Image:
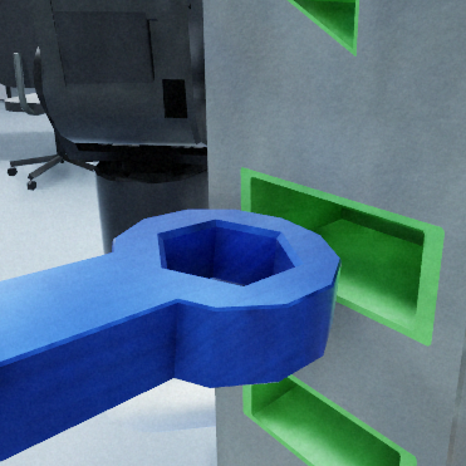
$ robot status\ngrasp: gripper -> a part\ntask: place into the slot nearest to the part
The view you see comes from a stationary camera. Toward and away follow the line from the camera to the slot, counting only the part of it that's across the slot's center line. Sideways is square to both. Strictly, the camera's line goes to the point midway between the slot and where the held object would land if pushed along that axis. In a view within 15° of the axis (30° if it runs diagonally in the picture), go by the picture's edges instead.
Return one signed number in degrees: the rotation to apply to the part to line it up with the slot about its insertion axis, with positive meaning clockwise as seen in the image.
-3.1
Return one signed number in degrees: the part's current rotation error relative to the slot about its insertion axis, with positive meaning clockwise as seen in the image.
3.1
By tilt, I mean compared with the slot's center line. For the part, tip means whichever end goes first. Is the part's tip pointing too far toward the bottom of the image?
Yes
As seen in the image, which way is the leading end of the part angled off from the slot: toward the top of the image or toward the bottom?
bottom
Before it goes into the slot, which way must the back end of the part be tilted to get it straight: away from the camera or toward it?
The back end must be tilted 2.8° away from the camera.
